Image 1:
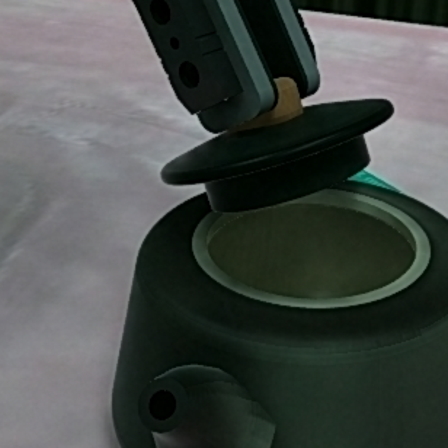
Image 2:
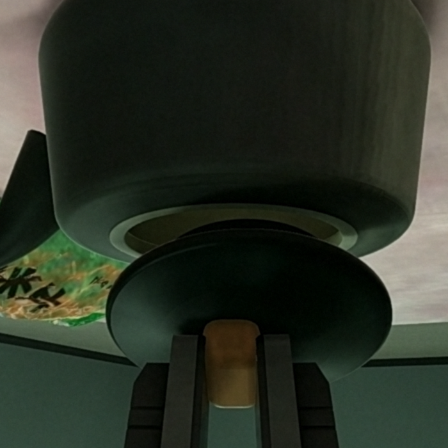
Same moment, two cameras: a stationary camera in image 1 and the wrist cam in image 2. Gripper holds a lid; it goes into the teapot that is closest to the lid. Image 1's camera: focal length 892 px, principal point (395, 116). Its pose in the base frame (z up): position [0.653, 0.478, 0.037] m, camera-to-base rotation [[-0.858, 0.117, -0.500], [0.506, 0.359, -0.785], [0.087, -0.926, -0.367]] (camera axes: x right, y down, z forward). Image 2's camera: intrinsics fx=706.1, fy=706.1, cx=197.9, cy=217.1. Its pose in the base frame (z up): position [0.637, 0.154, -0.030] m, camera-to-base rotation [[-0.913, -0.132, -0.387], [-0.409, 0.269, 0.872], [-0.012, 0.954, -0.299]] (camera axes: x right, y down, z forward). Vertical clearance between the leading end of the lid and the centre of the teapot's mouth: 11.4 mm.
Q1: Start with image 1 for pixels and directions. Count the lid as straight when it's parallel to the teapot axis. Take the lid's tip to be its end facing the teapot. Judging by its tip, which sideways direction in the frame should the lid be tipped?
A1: Left
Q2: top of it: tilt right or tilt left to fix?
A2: right
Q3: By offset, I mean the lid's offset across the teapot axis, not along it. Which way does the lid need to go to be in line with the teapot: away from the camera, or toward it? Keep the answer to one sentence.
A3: It needs to go toward the camera.
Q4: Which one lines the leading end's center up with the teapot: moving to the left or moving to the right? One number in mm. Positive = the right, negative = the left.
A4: +6.1
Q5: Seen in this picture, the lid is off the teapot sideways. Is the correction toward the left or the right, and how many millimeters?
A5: Toward the right, 6.1 mm
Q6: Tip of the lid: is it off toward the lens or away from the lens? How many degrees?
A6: Toward the lens, 15°
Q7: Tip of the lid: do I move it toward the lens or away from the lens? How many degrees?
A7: Away from the lens, 15°
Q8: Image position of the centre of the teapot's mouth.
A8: (313, 239)
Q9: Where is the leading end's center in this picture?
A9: (292, 183)
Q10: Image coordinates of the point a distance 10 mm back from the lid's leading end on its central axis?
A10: (280, 146)
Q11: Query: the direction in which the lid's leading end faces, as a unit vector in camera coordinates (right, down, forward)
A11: [0.27, 0.95, 0.15]
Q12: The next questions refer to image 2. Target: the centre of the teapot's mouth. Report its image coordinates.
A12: (232, 242)
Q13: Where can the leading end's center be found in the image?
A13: (246, 279)
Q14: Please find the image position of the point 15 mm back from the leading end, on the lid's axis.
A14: (247, 336)
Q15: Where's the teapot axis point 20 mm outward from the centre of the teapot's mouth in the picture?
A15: (232, 324)
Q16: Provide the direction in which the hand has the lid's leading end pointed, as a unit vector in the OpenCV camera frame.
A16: [0.04, -0.75, 0.66]
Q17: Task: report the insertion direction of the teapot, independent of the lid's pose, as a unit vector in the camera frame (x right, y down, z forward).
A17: [0.01, -0.95, 0.30]
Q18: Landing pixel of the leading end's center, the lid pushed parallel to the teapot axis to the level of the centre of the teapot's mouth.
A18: (246, 231)
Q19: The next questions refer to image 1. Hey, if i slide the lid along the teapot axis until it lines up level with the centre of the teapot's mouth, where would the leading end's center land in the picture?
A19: (290, 222)
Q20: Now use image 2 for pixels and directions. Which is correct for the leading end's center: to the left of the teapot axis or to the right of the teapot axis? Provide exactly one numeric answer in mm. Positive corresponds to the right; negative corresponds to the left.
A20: +3.3
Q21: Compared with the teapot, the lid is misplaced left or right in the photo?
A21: Right
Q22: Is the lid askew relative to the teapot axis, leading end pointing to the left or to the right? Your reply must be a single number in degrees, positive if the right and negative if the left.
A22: 0
